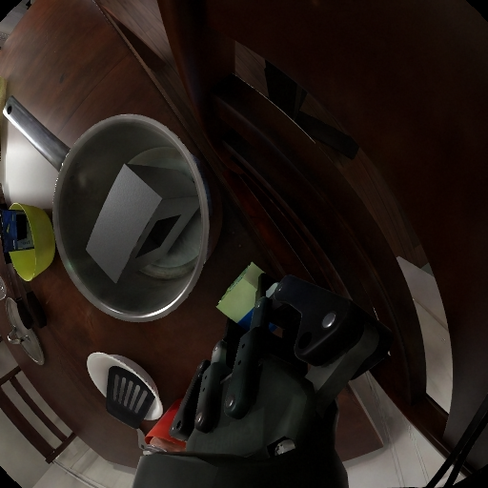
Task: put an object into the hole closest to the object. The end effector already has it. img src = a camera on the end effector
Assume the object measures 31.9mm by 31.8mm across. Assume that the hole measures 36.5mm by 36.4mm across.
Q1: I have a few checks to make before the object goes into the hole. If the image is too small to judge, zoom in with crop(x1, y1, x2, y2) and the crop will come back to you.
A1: crop(110, 150, 300, 340)
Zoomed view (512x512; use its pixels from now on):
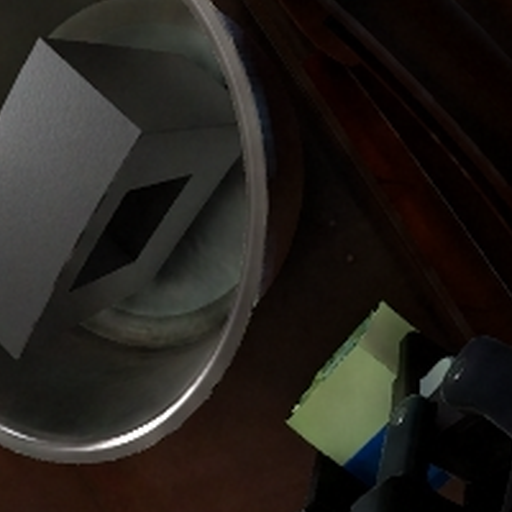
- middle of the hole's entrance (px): (131, 230)
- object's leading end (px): (335, 359)
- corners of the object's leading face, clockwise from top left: (382, 300), (357, 343), (284, 423), (318, 372)
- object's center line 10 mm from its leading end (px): (363, 382)
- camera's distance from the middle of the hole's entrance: 17.7 cm
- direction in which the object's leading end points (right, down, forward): [-0.77, -0.64, 0.00]
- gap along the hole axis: 67.1 mm
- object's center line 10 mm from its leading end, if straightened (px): (363, 383)

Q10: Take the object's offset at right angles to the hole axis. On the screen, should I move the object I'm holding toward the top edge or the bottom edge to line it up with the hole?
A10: bottom

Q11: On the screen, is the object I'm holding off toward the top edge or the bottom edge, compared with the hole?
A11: top

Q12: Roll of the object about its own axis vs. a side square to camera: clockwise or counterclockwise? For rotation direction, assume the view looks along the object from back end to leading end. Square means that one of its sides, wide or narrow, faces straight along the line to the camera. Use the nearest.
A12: counterclockwise
